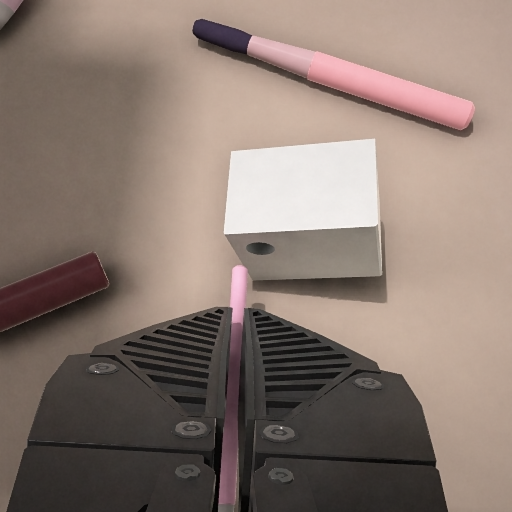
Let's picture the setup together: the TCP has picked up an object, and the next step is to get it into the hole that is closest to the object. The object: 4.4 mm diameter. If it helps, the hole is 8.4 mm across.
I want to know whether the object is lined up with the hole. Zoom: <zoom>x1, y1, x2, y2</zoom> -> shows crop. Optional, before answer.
<zoom>160, 210, 300, 350</zoom>
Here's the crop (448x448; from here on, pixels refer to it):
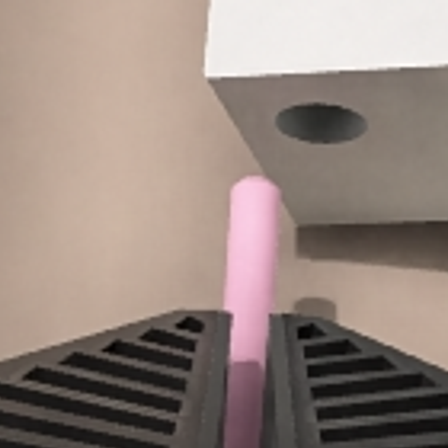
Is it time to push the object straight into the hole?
No. Move the object 5 mm right and 2 mm to the near side. Then push it straight in.
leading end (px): x=256, y=183
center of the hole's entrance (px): x=321, y=124
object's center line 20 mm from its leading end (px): x=244, y=398
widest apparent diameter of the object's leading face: 49 px
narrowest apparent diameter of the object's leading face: 20 px
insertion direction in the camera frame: [0.06, -0.91, 0.41]
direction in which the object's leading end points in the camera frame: [0.04, -0.91, 0.42]
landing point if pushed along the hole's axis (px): x=260, y=130
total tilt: 1°
